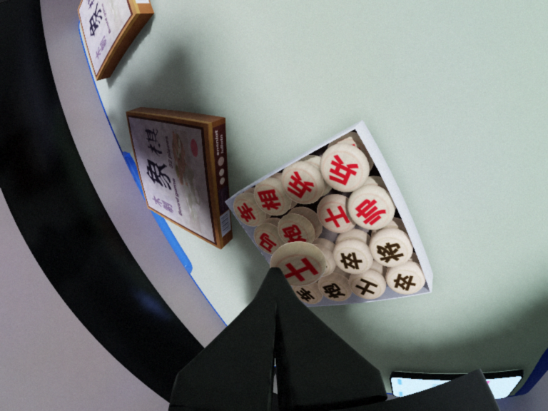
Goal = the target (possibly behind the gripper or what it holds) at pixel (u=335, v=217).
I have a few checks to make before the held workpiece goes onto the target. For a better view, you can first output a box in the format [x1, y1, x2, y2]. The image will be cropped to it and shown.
[230, 180, 380, 330]
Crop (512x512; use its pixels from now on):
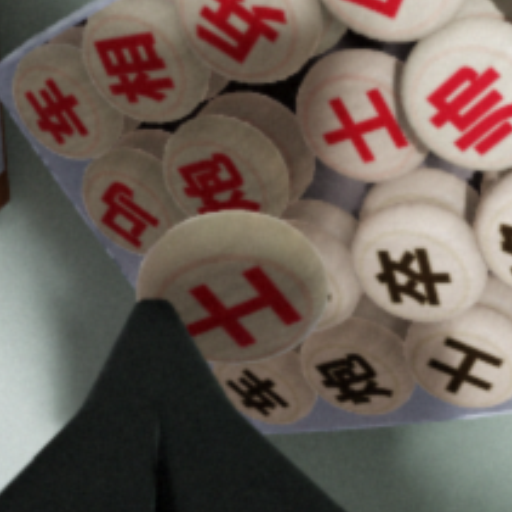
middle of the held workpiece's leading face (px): (232, 271)
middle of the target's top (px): (358, 128)
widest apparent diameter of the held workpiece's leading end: 176 px
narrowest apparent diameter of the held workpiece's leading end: 124 px
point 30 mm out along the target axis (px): (296, 230)
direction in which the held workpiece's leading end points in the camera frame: [0.07, -0.54, 0.84]
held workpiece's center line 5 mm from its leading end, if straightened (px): (216, 293)
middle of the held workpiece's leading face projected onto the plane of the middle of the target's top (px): (336, 115)
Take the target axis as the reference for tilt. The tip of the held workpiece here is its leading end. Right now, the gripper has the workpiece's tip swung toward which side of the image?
Left
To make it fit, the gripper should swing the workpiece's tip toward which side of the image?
Right
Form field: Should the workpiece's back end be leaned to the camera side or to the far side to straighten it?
The back end should be leaned 10° to the far side.
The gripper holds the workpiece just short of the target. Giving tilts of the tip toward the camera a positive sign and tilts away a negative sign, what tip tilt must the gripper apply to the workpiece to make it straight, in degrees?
+10°
